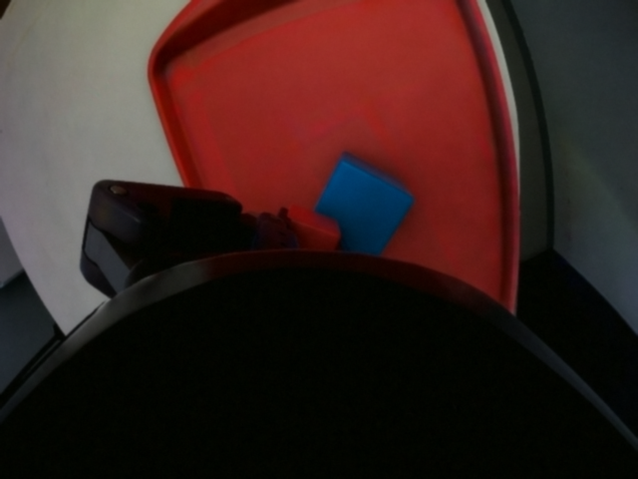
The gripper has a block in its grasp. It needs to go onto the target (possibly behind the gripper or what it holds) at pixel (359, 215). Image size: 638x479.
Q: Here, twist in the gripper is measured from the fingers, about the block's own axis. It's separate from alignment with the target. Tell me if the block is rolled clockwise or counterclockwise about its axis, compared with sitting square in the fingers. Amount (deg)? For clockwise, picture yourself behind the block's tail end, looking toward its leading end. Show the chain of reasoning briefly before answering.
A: Across its leading end, its midline runs from [283, 225] to [329, 241]
Square in the fingers, that would run from [284, 222] to [327, 244]
So it's rolled about 8° counterclockwise
Answer: Counterclockwise, 8 deg
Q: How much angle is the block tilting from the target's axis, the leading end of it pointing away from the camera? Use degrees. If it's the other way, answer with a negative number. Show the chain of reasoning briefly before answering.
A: If it were straight, the block would be seen about 25° from end-on
It's seen about 18° from end-on
Its tail end leans 25 - 18 = 7° towards the camera, so its leading end points away from the camera
Answer: 7
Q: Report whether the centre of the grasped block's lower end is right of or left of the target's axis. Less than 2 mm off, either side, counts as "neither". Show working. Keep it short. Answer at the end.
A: Leading end at [306, 233], target at [359, 215]
Gap along the axis ≈ 4.7 mm
Pushed straight on, it lands at [307, 230]
Its miss has a component of 48.1 px left
Scale that way ≈ 1.65 px/mm
Offset = 48.1 / 1.65 = 29.2 mm
Answer: Left
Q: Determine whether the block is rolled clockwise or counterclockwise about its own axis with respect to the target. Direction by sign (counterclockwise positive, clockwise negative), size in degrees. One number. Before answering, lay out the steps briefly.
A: Across its leading end, its midline runs from [283, 225] to [329, 241]
Matched to the target, that would run from [284, 223] to [328, 243]
So it's rolled about 5° counterclockwise
Answer: 5
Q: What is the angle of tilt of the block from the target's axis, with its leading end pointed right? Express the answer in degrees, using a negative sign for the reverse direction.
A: -6
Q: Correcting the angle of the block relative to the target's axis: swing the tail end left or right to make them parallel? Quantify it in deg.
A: Left, 6 deg
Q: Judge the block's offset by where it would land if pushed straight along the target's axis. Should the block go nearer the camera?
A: Yes
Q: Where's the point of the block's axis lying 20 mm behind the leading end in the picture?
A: [305, 245]
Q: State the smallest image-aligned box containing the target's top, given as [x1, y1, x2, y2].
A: [304, 159, 415, 265]
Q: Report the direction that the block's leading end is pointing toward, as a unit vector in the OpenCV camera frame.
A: [-0.01, -0.33, 0.94]
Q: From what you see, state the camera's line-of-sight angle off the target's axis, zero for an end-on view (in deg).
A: 20 deg
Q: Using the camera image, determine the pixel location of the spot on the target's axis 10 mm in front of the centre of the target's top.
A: [359, 221]
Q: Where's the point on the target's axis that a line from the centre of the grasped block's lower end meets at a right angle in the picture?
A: [359, 218]
